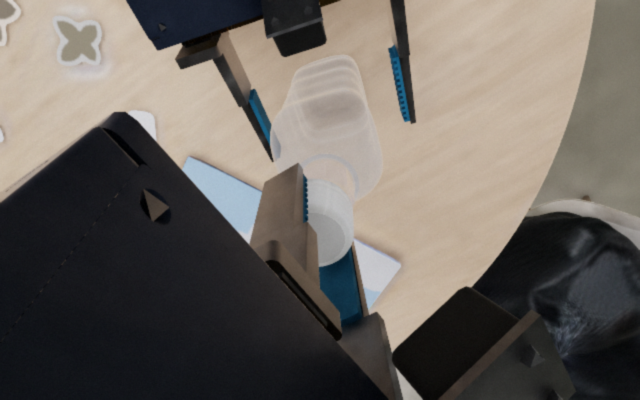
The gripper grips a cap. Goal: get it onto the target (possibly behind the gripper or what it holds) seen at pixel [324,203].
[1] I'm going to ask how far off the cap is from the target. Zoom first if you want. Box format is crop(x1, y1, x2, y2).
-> crop(260, 150, 390, 280)
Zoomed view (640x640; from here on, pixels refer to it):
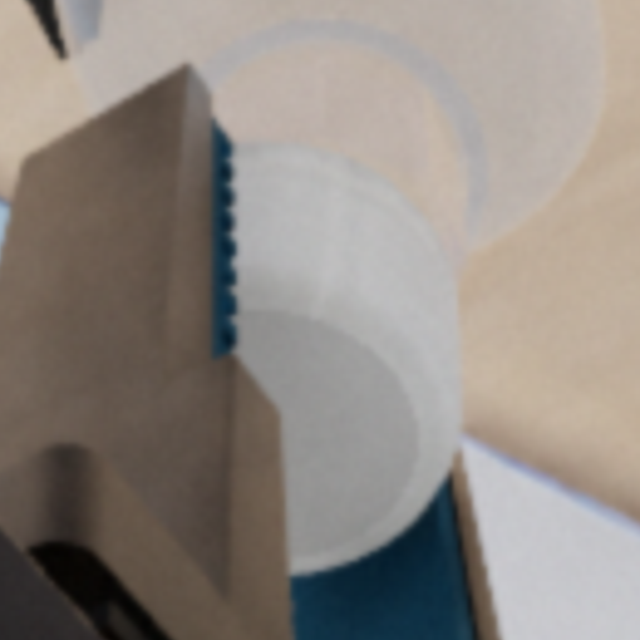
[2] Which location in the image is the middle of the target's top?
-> (315, 261)
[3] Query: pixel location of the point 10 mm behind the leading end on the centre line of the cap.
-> (264, 352)
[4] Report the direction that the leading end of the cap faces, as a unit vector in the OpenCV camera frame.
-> [0.05, -0.55, 0.83]
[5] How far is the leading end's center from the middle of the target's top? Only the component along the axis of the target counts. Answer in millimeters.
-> 4.3 mm
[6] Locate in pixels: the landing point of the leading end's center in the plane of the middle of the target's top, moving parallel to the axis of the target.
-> (273, 261)
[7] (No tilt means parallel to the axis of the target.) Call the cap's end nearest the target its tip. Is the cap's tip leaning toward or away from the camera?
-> It's leaning toward the camera.
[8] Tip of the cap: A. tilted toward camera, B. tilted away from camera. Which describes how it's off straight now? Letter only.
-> A
